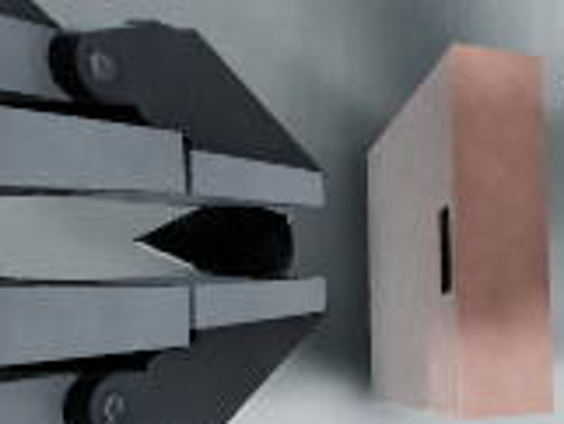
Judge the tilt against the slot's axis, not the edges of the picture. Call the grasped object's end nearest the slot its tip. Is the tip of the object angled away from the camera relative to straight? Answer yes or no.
no
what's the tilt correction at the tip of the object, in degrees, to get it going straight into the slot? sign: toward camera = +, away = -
-14°
